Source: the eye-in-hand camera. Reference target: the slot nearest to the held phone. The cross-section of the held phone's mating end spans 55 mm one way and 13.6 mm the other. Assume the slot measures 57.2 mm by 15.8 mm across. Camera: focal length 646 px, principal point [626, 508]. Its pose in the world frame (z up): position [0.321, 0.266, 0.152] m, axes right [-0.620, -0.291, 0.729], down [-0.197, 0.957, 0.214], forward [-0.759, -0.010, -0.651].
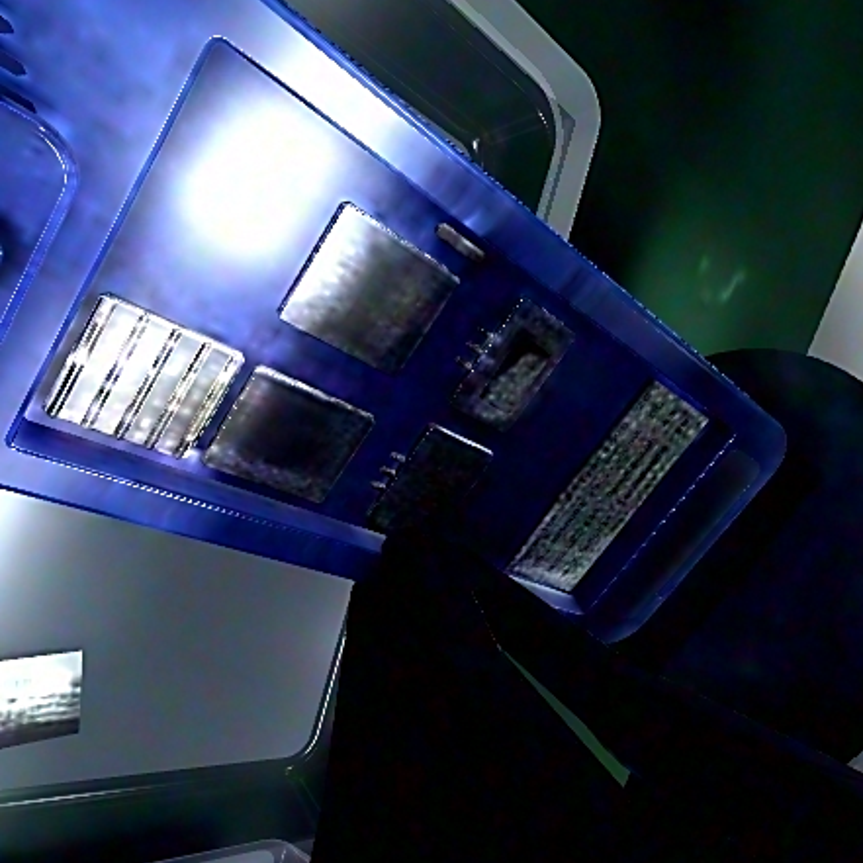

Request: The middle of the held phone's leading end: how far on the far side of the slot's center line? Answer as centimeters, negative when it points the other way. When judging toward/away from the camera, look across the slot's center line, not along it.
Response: 0.3

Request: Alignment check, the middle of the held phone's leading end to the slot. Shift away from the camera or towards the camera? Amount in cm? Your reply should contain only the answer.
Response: towards, 0.3 cm

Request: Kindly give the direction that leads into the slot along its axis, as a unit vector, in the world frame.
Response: [-1.00, 0.00, 0.00]

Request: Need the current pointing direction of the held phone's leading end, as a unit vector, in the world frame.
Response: [-0.99, 0.11, 0.09]

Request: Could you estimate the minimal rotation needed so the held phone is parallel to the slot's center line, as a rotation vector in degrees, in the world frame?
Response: [0, -5, 6]

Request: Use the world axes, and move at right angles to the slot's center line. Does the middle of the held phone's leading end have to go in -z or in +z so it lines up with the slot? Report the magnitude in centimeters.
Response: +z, 0.3 cm

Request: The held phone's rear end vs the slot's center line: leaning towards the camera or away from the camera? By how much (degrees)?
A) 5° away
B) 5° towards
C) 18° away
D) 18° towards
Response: A

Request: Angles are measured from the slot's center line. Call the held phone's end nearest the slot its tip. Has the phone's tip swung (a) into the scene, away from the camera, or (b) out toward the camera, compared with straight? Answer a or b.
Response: b

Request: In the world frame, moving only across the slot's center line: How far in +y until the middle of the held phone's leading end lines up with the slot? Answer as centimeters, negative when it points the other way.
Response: 0.5

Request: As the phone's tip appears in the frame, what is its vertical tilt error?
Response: Tip tilted down

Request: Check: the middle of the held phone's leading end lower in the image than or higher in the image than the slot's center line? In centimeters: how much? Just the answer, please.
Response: higher, 0.5 cm

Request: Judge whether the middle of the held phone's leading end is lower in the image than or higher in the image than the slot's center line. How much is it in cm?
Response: higher, 0.5 cm
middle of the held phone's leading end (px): [692, 532]
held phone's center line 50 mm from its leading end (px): [494, 433]
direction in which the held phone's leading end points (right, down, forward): [0.65, 0.32, 0.69]
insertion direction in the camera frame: [0.62, 0.20, 0.76]
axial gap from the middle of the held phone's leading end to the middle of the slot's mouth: 0.3 cm
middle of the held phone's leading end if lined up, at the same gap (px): [696, 560]
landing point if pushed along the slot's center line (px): [699, 535]
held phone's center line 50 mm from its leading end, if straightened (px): [500, 473]
